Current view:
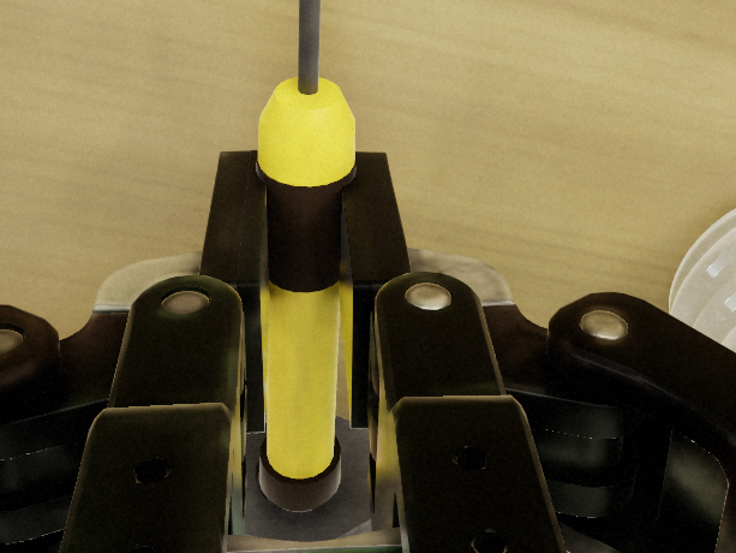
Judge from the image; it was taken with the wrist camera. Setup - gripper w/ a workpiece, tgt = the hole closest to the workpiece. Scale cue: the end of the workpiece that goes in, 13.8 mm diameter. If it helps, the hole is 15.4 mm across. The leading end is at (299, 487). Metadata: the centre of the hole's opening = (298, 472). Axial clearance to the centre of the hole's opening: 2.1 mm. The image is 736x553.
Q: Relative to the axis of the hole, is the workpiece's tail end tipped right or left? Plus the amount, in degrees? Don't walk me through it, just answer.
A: 1° left
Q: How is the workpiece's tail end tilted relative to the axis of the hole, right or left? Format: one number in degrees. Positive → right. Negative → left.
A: -1
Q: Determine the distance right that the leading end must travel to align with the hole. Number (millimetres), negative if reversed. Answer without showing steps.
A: -0.3
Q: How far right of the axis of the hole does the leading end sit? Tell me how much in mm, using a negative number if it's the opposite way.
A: +0.3
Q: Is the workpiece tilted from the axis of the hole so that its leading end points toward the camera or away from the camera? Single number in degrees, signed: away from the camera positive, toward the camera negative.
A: +1
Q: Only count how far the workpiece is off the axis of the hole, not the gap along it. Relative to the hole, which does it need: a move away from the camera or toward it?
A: away
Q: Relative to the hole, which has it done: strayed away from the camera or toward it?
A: toward
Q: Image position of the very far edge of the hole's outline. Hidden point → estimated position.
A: (300, 438)
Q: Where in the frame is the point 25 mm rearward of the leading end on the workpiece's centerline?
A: (302, 383)
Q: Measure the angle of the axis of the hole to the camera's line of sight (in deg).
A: 40
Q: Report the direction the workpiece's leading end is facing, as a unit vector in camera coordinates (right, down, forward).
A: [-0.07, 0.86, 0.51]
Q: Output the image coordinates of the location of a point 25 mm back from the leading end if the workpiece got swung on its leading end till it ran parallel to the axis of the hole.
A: (303, 382)
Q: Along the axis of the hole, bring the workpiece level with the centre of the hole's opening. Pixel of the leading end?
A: (299, 496)
